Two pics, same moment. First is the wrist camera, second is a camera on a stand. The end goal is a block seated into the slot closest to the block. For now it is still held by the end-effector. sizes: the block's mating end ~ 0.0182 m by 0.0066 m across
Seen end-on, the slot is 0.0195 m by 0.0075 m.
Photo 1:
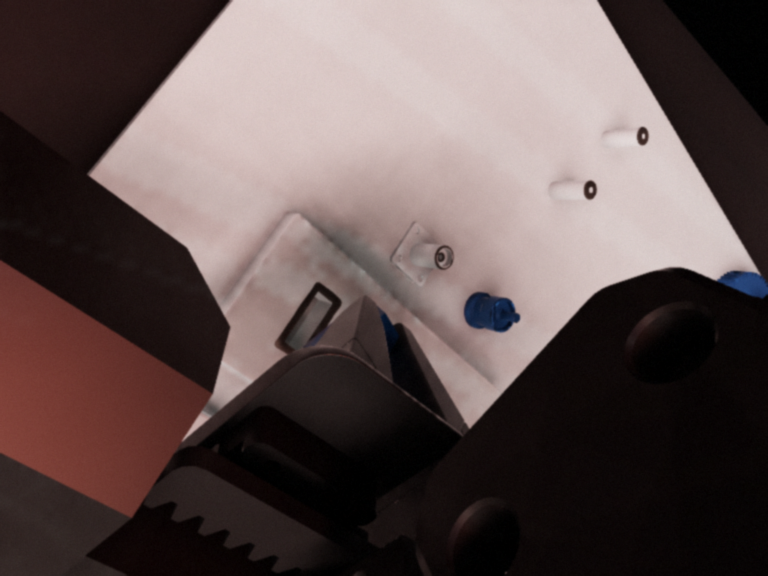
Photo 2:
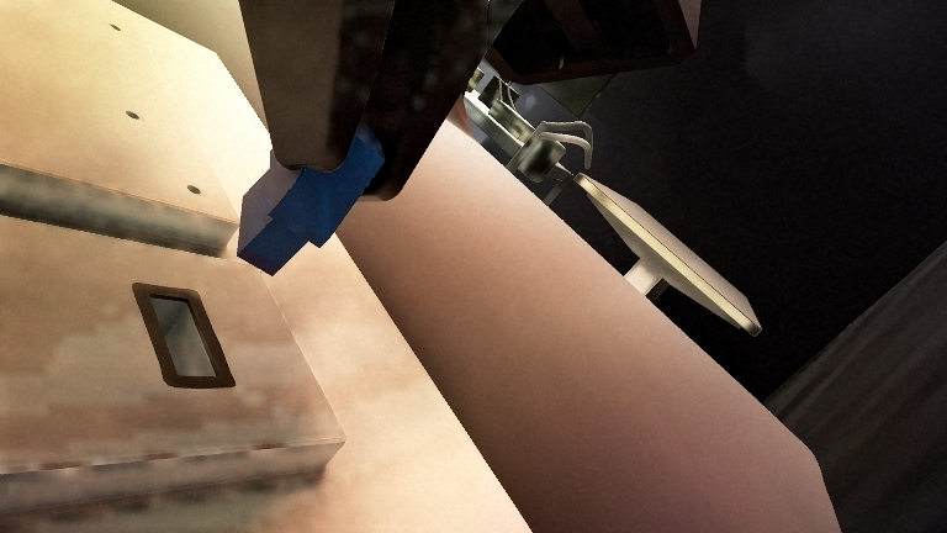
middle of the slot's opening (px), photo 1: [309, 322]
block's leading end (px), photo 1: [332, 336]
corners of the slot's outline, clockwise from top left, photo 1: [318, 290], [334, 303], [301, 354], [283, 341]
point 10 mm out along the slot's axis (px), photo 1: [324, 327]
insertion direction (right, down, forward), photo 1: [-0.56, -0.11, 0.82]
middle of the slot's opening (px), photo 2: [183, 334]
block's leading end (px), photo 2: [256, 234]
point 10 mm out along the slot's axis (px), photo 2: [211, 292]
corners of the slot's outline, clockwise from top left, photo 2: [147, 293], [188, 298], [221, 376], [177, 376]
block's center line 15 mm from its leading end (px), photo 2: [315, 174]
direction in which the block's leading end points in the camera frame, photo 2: [-0.73, 0.63, 0.26]
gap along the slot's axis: 21.7 mm
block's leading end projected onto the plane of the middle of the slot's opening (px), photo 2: [195, 324]
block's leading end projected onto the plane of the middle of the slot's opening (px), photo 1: [298, 324]
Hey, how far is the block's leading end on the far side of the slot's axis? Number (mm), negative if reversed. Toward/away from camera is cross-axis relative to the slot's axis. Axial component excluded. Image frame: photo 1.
-3.5
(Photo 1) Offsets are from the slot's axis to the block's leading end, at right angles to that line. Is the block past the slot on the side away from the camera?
No
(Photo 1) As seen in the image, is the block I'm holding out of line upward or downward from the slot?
downward
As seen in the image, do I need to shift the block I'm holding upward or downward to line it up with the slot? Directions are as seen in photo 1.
upward
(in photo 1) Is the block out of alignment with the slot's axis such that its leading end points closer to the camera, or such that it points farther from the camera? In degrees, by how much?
4.1° farther
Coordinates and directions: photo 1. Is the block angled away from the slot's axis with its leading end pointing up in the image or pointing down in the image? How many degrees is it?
8.1° down
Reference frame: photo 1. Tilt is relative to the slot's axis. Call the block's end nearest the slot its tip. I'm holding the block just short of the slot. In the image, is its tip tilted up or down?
Down
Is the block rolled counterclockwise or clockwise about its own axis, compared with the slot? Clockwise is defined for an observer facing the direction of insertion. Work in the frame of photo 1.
clockwise
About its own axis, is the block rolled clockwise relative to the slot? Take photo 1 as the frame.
yes
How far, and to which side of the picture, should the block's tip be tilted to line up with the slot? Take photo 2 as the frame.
9.0° to the right
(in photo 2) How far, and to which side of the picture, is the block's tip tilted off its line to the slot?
9.0° to the left
